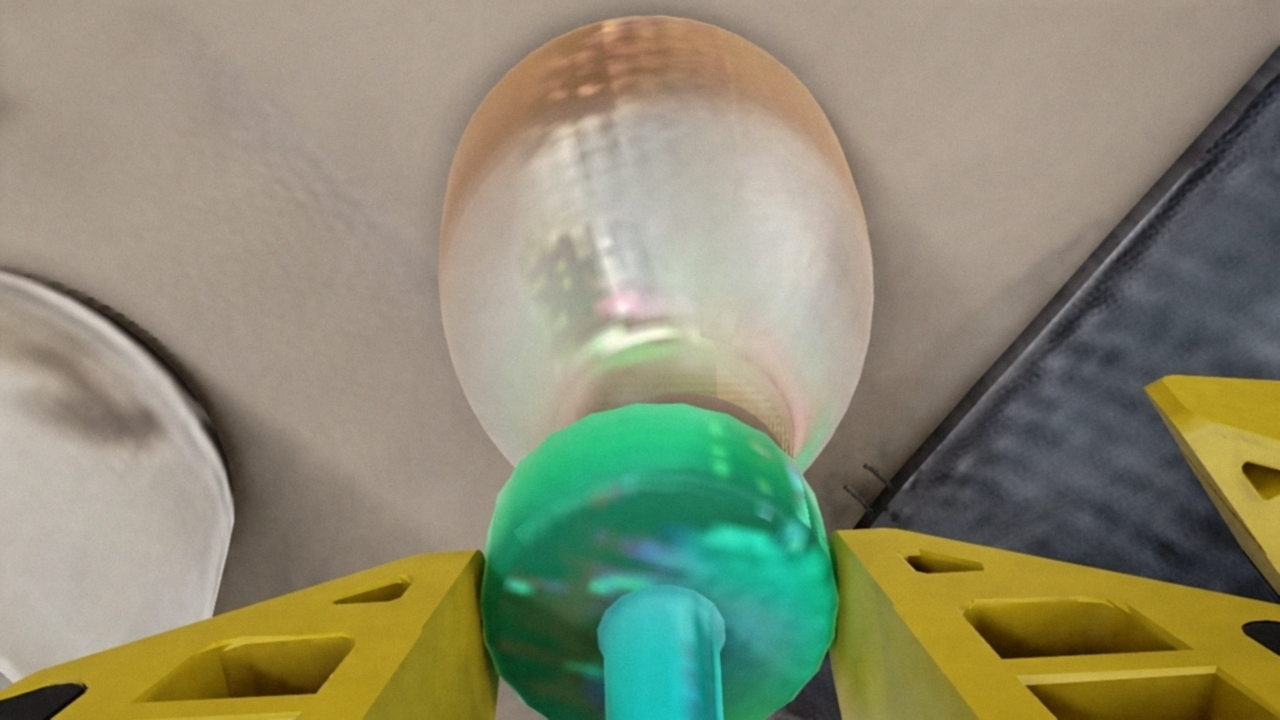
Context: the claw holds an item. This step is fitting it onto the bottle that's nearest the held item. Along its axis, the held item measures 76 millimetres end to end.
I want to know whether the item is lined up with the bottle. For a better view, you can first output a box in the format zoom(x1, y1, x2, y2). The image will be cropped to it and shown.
zoom(380, 70, 1030, 720)
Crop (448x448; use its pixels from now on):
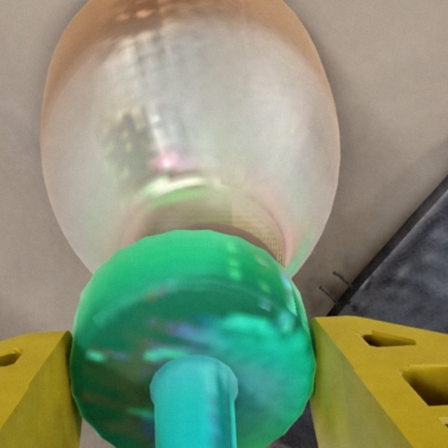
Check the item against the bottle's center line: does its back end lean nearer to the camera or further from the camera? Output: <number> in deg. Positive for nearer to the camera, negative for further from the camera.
1
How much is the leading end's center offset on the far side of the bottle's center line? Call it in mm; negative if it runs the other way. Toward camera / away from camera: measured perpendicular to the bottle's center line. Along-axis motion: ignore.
-3
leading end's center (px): x=189, y=325
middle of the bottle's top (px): x=205, y=289
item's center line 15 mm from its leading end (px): x=194, y=400
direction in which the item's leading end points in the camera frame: [-0.03, -0.46, 0.89]
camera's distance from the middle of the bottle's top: 11.9 cm
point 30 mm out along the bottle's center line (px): x=222, y=432
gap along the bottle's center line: 12 mm
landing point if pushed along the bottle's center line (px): x=185, y=276
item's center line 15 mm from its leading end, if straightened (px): x=195, y=401
